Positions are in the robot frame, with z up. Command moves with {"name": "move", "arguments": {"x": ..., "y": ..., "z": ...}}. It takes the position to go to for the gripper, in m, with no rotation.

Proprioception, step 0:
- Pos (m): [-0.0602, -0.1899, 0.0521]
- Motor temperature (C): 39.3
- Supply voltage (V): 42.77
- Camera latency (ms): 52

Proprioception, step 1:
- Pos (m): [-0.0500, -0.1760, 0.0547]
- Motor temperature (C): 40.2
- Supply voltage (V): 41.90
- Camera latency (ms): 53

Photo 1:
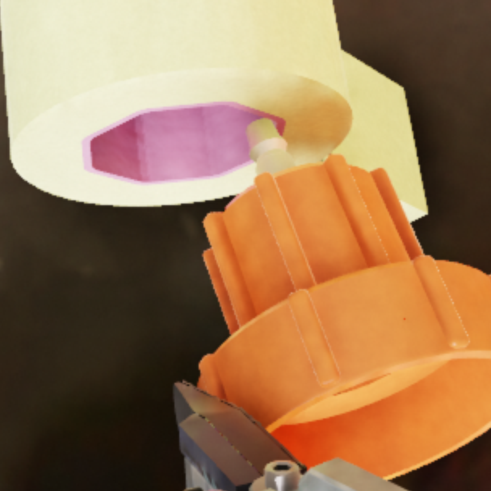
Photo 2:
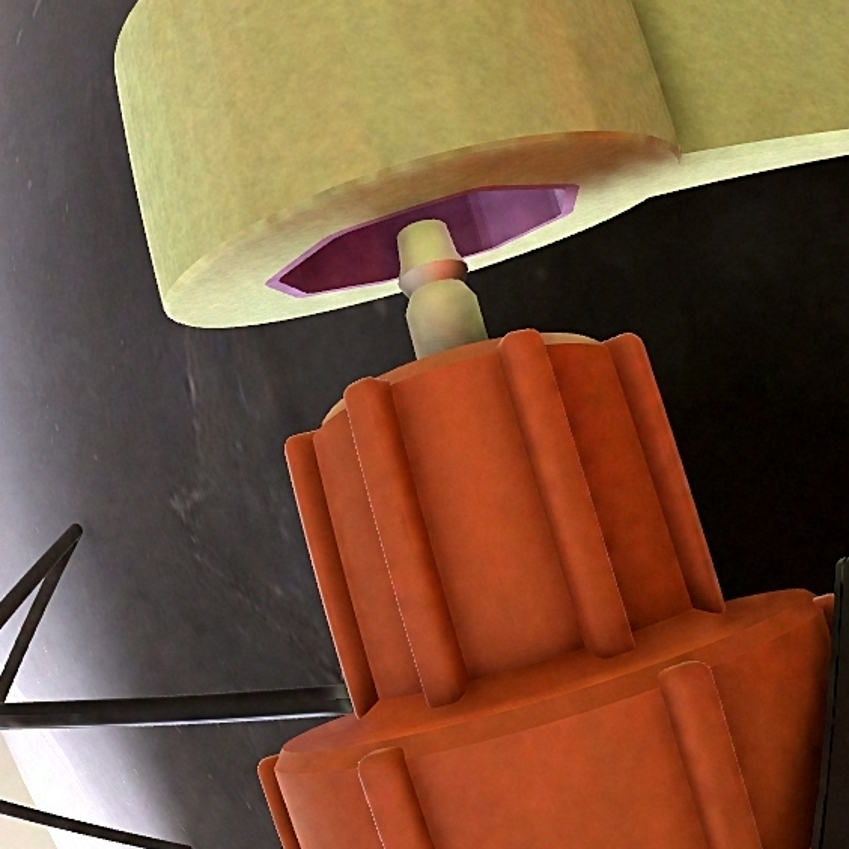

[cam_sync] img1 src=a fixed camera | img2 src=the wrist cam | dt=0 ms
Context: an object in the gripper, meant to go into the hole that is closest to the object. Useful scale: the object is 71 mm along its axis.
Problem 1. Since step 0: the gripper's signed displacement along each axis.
[0.0102, 0.0139, 0.0026]

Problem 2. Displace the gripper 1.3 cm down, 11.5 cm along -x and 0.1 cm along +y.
{"name": "move", "arguments": {"x": -0.1650, "y": -0.1750, "z": 0.0417}}
